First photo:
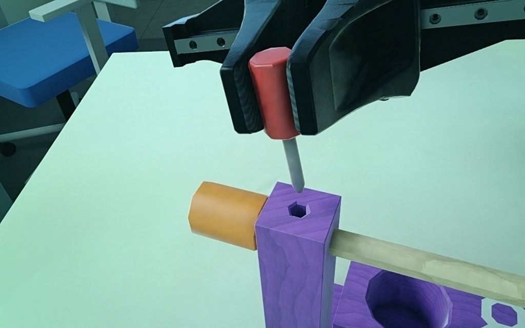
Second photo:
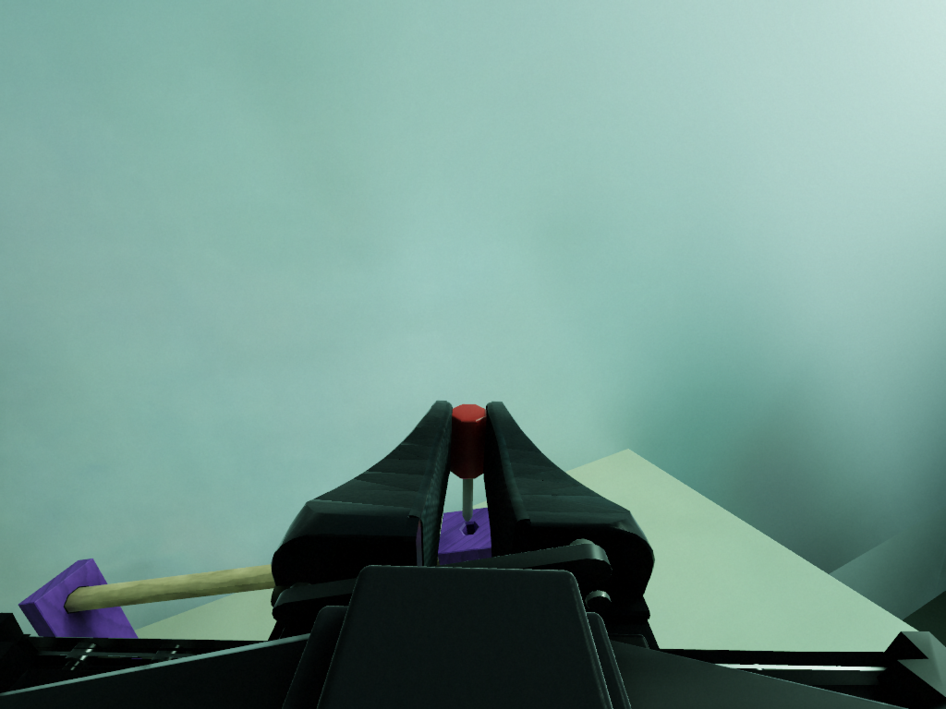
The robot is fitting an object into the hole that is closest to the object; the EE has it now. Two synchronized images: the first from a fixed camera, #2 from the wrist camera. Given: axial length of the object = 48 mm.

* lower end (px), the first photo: x=299, y=191
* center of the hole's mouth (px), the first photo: x=299, y=209
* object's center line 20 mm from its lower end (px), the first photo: x=289, y=141
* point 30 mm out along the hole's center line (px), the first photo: x=298, y=139
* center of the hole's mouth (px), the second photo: x=469, y=528
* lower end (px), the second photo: x=467, y=520
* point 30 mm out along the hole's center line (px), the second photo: x=455, y=463
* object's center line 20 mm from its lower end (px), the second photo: x=467, y=477
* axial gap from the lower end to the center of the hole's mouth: 6.1 mm
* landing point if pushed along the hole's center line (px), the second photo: x=470, y=532
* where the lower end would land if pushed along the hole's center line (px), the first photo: x=299, y=204
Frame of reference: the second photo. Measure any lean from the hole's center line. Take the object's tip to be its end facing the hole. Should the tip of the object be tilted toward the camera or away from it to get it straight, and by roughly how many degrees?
Toward the camera, 6°
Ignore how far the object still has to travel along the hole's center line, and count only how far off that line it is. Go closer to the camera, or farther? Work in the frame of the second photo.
Farther.
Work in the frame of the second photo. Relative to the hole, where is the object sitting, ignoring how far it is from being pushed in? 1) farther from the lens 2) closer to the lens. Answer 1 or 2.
2
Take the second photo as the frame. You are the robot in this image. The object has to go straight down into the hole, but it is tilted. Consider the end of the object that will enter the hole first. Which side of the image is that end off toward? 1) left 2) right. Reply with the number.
1
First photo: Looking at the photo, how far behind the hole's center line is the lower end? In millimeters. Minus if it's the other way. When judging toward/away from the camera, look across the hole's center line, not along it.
+2.5
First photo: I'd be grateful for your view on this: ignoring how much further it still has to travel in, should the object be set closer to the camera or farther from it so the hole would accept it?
closer
